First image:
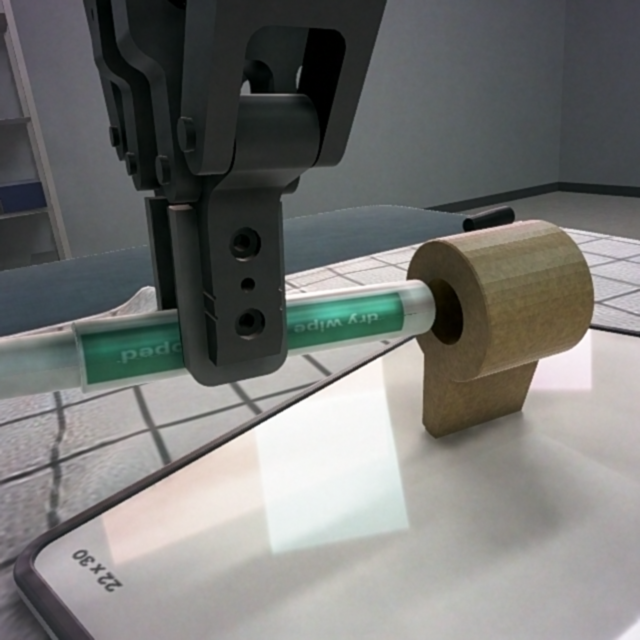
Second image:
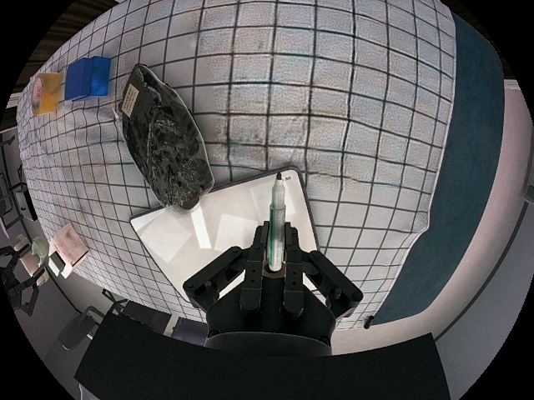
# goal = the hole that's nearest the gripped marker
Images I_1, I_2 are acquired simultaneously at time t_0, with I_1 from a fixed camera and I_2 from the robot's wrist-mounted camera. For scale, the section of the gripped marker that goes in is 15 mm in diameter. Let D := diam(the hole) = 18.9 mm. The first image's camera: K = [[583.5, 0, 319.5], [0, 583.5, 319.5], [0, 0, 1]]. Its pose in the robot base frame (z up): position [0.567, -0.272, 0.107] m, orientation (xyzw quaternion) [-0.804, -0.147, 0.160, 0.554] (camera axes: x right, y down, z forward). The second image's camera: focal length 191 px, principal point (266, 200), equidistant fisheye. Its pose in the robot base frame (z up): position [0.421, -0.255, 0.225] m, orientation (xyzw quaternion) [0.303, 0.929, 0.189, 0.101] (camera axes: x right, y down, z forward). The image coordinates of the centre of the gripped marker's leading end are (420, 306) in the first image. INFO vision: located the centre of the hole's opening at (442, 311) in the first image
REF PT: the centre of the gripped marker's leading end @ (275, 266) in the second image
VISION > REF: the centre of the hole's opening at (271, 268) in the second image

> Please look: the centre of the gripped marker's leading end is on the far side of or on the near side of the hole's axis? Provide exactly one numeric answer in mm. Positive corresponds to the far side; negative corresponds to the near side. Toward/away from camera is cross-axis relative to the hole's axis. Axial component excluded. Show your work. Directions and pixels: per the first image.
The first image: leading end at (420, 306), hole at (442, 311)
The second image: leading end at (275, 266), hole at (271, 268)
Let g be the gap along the axis, d the offset away from the first image's camera, and s the offset downward in the first image
s ≈ -2.9 mm
In the first image it looks 5.3 mm out along the axis: 0.85 g + 0.52 d + 0.01 s = 5.3
In the second image it looks 3.6 mm across the axis (right is positive): 0.9 d - 0.43 s = 3.6
Solving: g = 4.7 mm, d = 2.6 mm
Answer: 2.6

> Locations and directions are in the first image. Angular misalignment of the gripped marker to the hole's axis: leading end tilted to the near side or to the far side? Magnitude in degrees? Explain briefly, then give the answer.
If it were straight, the gripped marker would be seen about 60° from end-on
It's seen about 54° from end-on
Its rear end leans 60 - 54 = 6° to the near side, so its leading end points to the far side
Answer: 6 degrees to the far side

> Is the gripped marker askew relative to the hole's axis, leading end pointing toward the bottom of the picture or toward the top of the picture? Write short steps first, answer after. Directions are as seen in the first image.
Leading end at (420, 306)
50 mm back along its center line: (251, 332)
If it were straight, that would be at (248, 347)
The difference has a component of 13.9 px toward the top of the picture
At about 4.11 px/mm, that's 13.9 / 4.11 = 3.4 mm
Its rear end leans asin(3.4 / 50) = 4° that way, so its leading end points toward the bottom of the picture
Answer: down

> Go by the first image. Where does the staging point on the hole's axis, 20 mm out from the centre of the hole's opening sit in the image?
(378, 327)

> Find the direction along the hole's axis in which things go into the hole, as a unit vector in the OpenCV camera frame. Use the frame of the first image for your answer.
[0.92, -0.21, 0.34]

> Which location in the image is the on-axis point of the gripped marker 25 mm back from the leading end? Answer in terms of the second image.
(275, 253)

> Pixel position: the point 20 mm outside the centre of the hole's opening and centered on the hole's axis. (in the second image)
(273, 256)

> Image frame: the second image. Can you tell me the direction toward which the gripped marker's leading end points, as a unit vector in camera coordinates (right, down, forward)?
[0.00, 0.86, 0.51]

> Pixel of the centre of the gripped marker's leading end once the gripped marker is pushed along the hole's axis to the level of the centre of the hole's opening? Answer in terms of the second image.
(274, 269)

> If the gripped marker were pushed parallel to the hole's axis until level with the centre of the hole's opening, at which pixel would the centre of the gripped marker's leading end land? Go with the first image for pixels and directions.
(435, 302)

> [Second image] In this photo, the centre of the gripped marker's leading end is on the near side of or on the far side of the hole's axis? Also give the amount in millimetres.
1.5 mm to the near side
